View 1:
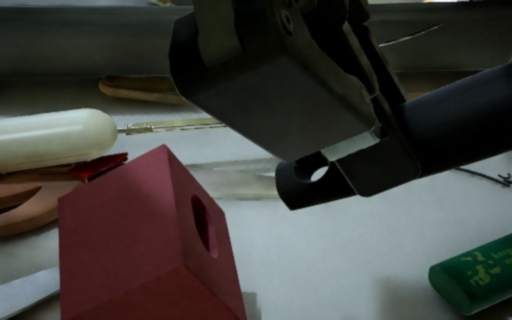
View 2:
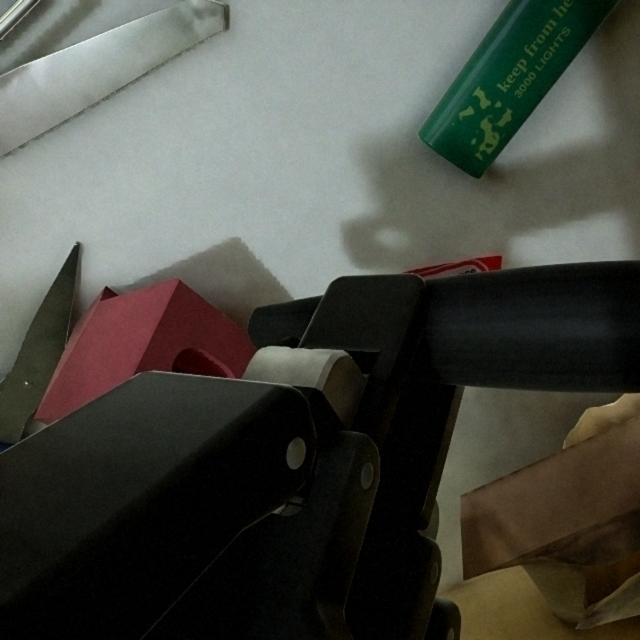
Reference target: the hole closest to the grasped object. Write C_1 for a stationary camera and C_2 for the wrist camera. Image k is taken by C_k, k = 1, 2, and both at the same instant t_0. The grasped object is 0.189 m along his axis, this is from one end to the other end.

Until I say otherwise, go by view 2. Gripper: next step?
Tilt the grasped object's back end 6° up in the image and 7° closer to the camera, pivoting on its leading end. Shift the grasped object 10.2 mm down in the image and 1.5 mm farther from the camera. Then slide it straight in.
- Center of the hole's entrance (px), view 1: (204, 225)
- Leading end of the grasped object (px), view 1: (281, 187)
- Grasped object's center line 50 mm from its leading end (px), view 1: (419, 137)
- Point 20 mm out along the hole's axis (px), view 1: (256, 199)
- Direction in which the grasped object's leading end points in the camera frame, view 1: [-0.89, 0.33, 0.33]
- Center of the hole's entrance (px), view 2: (206, 381)
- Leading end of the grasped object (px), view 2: (264, 336)
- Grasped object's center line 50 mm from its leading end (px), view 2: (451, 332)
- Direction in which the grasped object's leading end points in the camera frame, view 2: [-0.85, 0.03, 0.53]
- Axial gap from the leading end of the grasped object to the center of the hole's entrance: 27.3 mm
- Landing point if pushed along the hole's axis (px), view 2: (198, 347)
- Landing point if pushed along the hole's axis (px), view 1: (211, 221)
